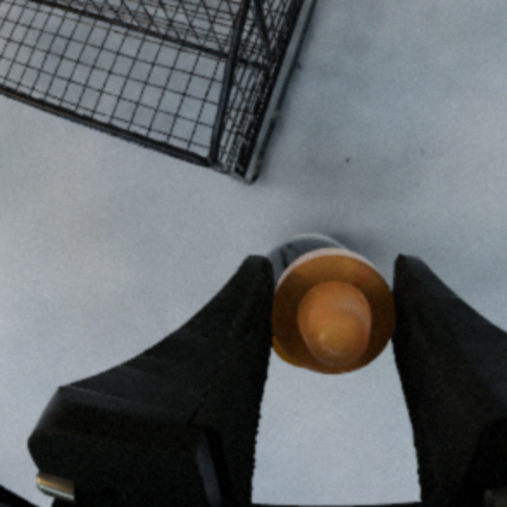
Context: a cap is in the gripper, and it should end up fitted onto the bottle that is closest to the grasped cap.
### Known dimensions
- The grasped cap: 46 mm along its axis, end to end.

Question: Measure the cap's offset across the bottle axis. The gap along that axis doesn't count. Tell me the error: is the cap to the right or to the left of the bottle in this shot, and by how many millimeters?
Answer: To the right, 6.7 millimeters
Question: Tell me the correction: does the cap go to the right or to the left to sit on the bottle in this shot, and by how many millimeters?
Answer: To the left, 6.7 millimeters
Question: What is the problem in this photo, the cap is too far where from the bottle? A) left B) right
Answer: B
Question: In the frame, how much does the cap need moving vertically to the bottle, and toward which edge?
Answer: 11.0 mm, toward the bottom edge
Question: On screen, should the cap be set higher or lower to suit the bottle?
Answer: lower
